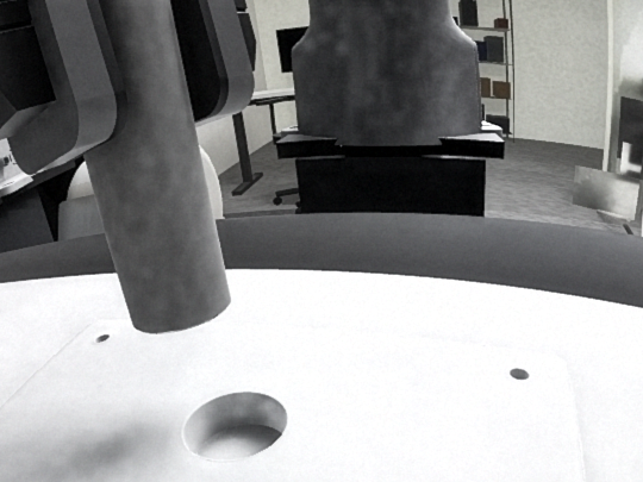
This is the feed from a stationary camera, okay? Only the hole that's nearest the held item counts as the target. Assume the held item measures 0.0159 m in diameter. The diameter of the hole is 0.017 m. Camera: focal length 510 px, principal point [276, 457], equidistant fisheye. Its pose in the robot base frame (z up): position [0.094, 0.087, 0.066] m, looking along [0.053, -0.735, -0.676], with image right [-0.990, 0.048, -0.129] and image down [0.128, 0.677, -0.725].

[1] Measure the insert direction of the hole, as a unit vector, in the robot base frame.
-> [0.00, 0.00, -1.00]
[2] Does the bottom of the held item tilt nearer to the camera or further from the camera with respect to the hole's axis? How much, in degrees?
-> nearer, 4 degrees
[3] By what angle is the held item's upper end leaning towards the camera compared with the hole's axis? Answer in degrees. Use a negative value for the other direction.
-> -4
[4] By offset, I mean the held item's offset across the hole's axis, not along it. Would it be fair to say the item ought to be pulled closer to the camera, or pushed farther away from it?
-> pulled
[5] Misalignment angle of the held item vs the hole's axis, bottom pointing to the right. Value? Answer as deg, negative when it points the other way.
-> 0
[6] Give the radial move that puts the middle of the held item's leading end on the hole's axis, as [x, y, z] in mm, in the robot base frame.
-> [-5.3, 7.5, 0.0]
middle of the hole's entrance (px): [234, 423]
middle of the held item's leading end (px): [182, 312]
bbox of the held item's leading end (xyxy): [133, 292, 231, 335]
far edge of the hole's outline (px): [225, 394]
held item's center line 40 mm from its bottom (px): [121, 59]
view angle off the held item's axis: 70 degrees
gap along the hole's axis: 17 mm
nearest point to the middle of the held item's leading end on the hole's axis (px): [212, 329]
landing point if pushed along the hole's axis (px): [205, 400]
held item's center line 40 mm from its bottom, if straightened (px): [122, 57]
